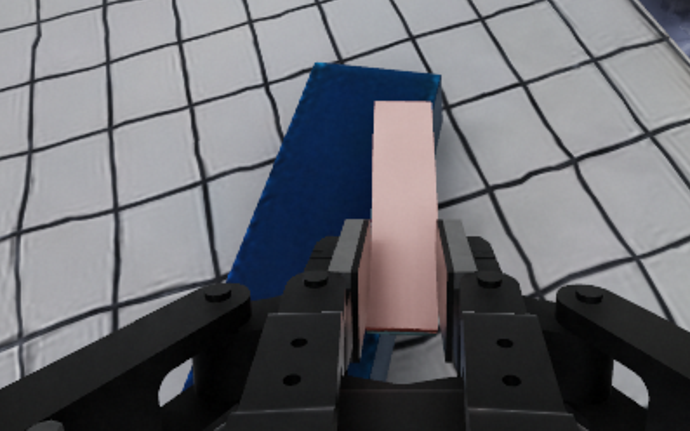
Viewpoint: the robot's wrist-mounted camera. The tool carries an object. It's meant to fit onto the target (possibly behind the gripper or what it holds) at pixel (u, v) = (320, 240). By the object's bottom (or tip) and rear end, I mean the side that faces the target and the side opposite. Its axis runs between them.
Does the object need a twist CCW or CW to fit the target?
It needs an 11° twist CW.
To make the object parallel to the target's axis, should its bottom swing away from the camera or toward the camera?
toward
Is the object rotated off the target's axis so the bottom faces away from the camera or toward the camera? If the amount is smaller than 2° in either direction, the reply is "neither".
away
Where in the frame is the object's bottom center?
[403, 211]
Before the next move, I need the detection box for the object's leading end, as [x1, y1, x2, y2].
[367, 108, 436, 336]
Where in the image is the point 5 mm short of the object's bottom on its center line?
[402, 205]
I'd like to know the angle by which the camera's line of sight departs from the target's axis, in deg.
28
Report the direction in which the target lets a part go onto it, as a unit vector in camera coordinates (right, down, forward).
[0.08, 0.56, 0.82]
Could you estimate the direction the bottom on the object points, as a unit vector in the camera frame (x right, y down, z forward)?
[0.02, 0.45, 0.89]
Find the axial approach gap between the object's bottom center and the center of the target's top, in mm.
15
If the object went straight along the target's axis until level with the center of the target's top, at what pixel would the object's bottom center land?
[406, 233]
